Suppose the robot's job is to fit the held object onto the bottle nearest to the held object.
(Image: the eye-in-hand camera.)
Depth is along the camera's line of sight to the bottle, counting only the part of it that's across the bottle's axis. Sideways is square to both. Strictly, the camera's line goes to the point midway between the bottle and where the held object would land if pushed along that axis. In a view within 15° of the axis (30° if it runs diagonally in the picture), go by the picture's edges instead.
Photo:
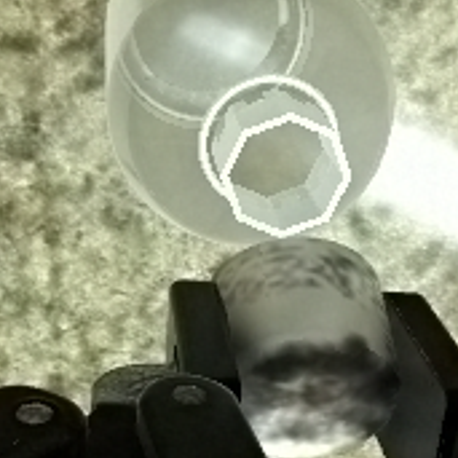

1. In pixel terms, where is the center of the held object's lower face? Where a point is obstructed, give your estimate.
[291, 301]

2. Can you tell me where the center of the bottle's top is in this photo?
[285, 176]

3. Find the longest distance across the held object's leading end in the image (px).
177 px

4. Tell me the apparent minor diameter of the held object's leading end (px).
121 px

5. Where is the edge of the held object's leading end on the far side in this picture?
[322, 353]

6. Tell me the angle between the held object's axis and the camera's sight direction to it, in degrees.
46 degrees

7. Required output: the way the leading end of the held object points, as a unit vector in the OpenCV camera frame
[0.03, -0.69, 0.73]

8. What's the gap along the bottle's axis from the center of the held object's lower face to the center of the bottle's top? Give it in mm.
22.1 mm

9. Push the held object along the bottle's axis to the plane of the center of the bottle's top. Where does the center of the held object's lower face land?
[272, 252]

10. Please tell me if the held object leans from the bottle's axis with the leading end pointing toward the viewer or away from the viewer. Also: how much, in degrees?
Toward, 19 degrees

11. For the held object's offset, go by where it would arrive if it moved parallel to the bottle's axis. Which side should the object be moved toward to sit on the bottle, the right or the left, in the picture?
right

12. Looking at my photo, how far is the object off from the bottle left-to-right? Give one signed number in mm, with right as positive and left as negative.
-7.7 mm

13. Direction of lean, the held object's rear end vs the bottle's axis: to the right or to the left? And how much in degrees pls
Left, 11 degrees

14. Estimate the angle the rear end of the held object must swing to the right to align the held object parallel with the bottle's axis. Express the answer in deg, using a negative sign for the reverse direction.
11

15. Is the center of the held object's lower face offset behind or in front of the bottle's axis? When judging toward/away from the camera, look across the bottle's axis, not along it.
Behind

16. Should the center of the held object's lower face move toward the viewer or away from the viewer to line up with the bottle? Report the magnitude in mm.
Toward, 12.2 mm
